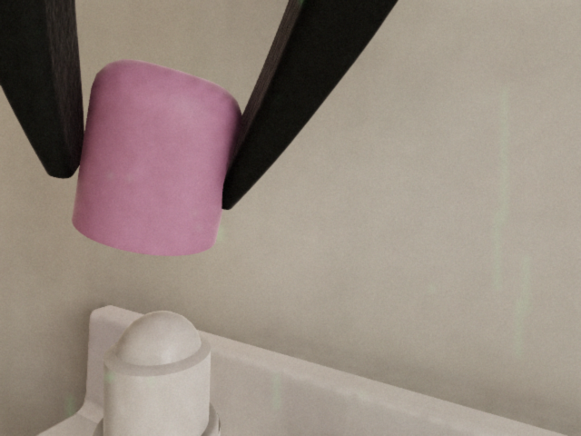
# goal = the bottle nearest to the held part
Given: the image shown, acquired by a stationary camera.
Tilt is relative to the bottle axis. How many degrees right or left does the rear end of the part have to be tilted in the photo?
9° left.
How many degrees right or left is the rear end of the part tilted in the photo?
9° right.
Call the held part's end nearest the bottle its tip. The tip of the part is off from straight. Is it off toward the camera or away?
away
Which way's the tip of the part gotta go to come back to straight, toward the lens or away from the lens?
Toward
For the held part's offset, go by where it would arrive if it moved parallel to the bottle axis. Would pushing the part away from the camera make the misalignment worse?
No
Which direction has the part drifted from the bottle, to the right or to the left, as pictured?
It has drifted to the left.
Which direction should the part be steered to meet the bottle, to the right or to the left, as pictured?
It should be steered to the right.
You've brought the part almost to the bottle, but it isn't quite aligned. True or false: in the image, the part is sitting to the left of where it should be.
True
